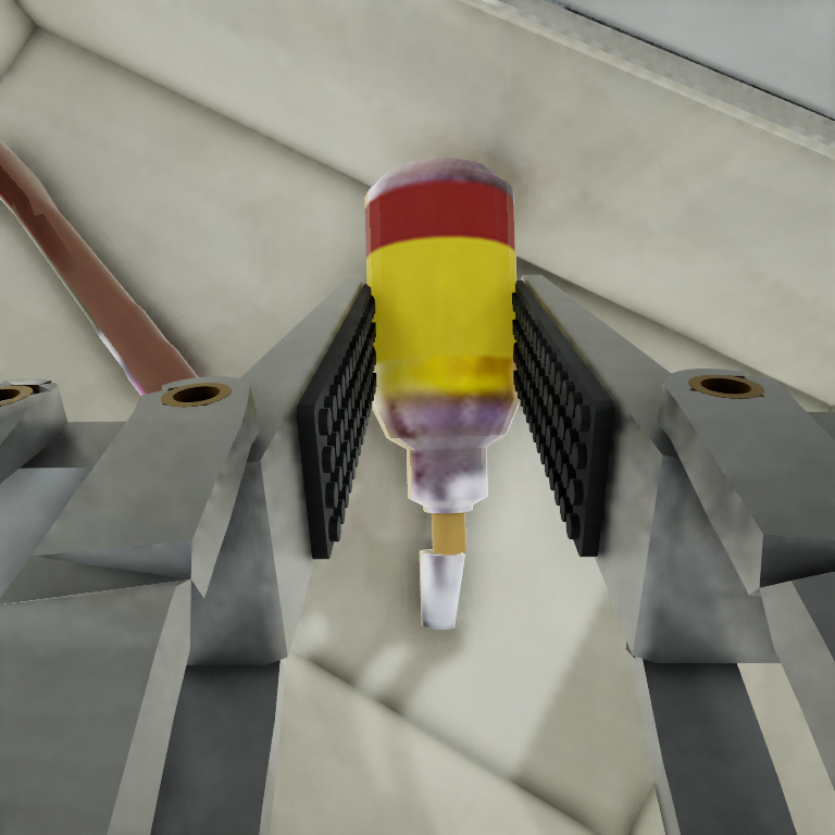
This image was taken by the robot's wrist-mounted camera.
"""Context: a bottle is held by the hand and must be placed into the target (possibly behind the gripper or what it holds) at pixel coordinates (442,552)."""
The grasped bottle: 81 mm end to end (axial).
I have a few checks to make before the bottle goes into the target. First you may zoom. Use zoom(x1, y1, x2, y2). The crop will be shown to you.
zoom(340, 430, 540, 630)
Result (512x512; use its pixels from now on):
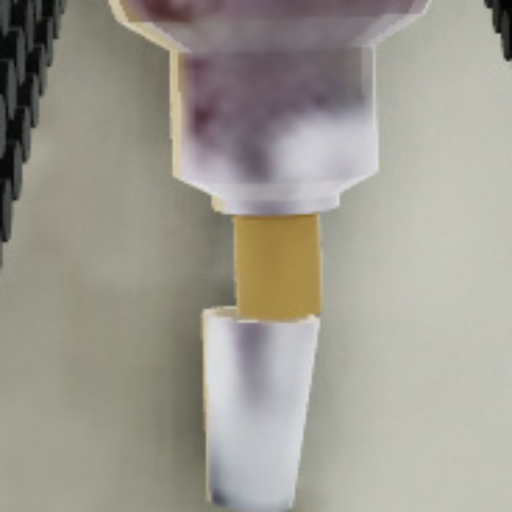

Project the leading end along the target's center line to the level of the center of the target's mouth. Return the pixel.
(278, 329)

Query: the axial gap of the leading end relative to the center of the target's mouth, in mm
2

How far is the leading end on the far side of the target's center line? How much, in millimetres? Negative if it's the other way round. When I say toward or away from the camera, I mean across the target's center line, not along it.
-8

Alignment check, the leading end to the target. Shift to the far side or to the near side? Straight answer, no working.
Far side

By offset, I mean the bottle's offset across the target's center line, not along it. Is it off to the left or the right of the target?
right

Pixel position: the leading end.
(279, 310)

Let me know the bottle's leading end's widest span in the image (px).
87

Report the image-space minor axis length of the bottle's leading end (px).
18

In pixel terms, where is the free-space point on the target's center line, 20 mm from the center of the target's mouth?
(273, 94)

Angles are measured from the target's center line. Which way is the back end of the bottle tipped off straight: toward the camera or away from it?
The back end is tipped toward the camera.

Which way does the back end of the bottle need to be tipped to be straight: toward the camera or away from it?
The back end needs to be tipped away from the camera.

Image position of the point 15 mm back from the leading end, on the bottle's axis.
(274, 134)

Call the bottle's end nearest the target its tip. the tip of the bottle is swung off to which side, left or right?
right

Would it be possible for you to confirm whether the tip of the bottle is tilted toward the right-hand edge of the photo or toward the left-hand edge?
It is tilted toward the right-hand edge.

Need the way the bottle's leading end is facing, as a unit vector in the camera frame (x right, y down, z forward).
[0.03, 1.00, -0.02]

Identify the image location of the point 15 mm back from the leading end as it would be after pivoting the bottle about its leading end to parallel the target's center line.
(289, 133)

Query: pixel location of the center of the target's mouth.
(260, 315)

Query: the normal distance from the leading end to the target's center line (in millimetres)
9
